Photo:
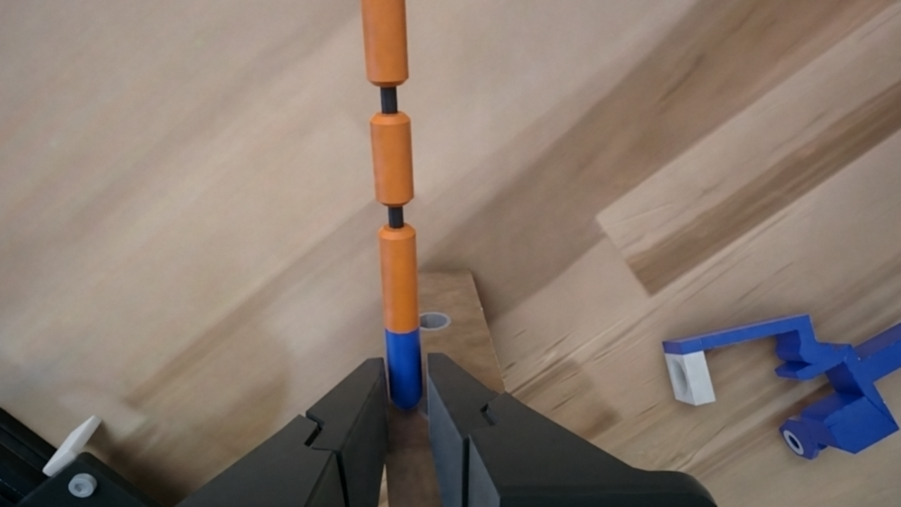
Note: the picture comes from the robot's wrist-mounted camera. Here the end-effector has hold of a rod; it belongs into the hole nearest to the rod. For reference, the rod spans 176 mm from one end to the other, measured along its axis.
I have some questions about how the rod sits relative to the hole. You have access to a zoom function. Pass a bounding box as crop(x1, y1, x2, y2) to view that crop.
crop(320, 310, 490, 480)
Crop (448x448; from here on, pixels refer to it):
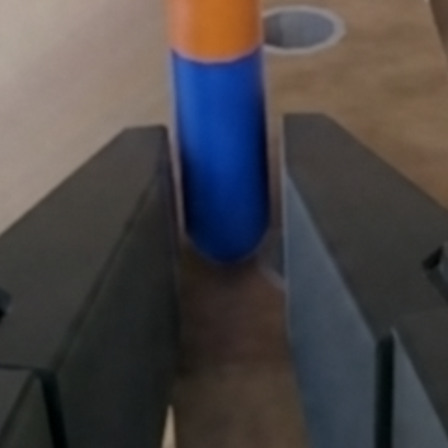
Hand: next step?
Tilt the rod's rear end 4° away from the viewer, pivoting on its leading end. Shift the rod 9 mm to the right. Then slide it straight in.
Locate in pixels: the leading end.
(229,253)
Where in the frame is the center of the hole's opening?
(322,255)
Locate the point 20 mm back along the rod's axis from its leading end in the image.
(219,74)
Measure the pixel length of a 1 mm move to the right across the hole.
10.7
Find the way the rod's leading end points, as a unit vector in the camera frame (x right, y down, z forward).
[0.02, 0.90, 0.44]
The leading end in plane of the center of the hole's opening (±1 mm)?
Yes
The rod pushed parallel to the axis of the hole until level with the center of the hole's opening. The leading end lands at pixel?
(230,261)
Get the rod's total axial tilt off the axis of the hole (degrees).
4°
